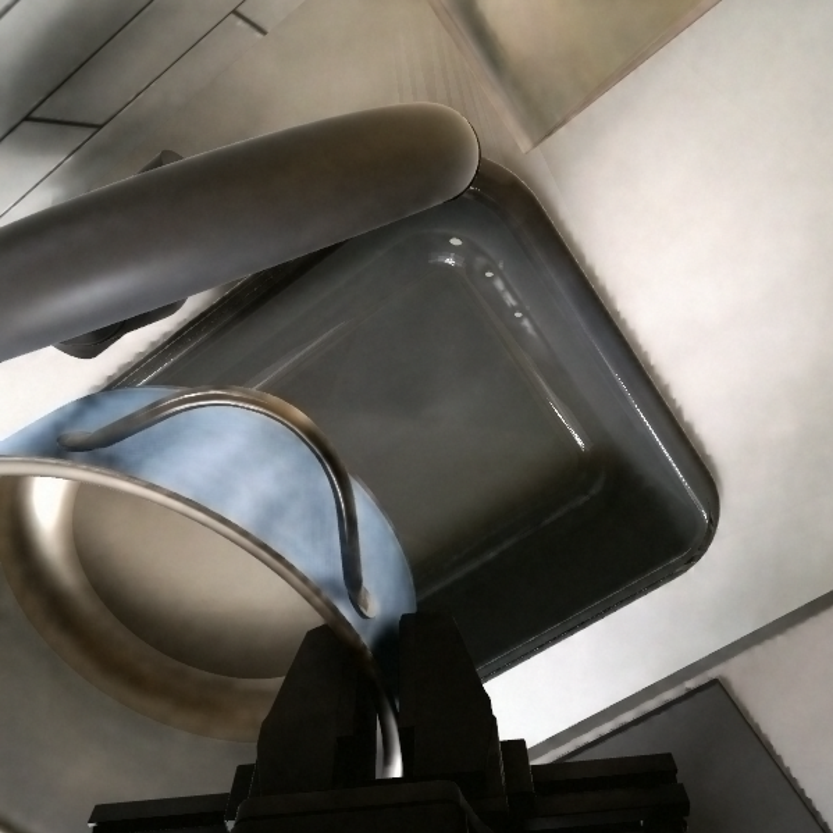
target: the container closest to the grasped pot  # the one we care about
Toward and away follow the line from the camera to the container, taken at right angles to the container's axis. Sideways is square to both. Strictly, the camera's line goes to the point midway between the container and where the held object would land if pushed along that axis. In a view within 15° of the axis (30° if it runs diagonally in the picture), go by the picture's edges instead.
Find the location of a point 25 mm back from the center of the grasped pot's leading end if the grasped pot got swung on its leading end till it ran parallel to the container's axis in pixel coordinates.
[182, 617]
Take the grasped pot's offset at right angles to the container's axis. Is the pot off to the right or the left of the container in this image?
The left
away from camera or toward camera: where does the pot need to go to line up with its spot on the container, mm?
away from camera, 14 mm
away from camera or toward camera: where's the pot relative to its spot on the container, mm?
toward camera, 14 mm
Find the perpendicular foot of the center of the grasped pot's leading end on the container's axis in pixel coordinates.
[294, 648]
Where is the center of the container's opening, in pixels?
[342, 525]
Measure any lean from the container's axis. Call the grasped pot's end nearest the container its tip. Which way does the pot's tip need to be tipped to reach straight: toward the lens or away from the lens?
Away from the lens, by 9.6°.
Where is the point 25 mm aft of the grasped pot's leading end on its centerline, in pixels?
[173, 628]
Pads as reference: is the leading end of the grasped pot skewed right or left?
Right
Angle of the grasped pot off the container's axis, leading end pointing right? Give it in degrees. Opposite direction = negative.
1.6
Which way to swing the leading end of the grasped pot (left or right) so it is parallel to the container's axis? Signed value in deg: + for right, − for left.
-1.6
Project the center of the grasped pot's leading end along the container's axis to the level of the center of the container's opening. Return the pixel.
[288, 461]
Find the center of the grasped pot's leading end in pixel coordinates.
[218, 564]
